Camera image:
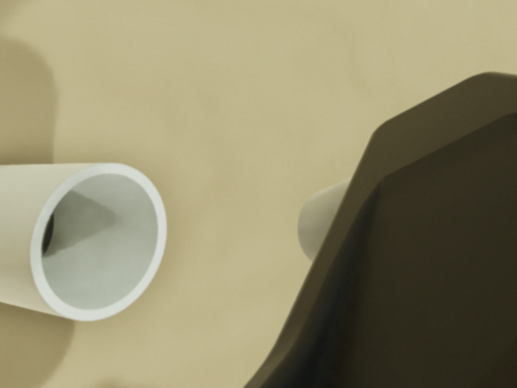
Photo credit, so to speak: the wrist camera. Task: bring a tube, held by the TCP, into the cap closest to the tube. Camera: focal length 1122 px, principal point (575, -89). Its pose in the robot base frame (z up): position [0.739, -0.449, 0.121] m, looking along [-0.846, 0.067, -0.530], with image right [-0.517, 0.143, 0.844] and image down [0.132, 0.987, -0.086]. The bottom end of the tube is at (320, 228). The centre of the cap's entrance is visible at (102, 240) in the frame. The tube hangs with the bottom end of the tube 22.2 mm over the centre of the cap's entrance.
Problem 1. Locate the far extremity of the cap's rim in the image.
(156, 245)

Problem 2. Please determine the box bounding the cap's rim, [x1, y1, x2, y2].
[41, 174, 157, 309]

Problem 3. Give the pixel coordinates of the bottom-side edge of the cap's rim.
(88, 309)

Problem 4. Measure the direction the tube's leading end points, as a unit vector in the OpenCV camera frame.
[-0.83, 0.23, 0.50]

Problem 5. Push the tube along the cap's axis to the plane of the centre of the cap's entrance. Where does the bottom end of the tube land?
(167, 215)

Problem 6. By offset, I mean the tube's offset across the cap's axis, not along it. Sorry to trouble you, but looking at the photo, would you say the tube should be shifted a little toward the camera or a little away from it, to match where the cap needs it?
toward

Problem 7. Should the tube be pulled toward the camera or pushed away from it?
pulled

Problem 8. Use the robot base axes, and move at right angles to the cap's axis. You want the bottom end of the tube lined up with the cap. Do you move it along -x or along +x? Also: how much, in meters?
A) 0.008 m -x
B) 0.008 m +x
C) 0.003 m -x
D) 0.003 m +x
B

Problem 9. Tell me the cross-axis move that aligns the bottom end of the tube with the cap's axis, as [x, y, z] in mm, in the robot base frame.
[7.7, -0.3, 0.0]

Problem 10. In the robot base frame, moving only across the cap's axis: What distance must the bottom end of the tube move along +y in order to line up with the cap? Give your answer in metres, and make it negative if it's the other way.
0.000

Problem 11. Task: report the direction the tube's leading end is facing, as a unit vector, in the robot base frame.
[0.04, 0.14, -0.99]

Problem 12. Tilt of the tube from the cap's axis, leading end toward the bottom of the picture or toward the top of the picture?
down

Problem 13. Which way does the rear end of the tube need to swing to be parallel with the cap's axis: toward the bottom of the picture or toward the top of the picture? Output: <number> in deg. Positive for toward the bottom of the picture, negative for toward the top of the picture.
8

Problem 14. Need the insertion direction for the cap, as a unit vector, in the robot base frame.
[0.00, 0.00, -1.00]

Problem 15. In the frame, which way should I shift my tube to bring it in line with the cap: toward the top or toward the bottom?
bottom
